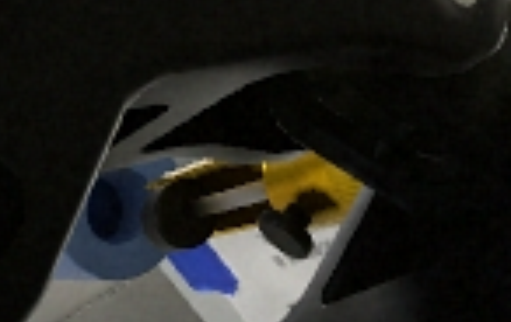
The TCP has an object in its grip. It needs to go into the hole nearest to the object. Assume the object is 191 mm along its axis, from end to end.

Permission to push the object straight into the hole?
Not yet. Swing the object's back end 3° down in the image, pivoting on its leading end. Move the object 4 mm up in the image. Then push it straight in.
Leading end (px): (173, 213)
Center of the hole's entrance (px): (122, 205)
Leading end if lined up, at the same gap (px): (170, 197)
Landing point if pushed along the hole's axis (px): (124, 219)
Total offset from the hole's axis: 4 mm
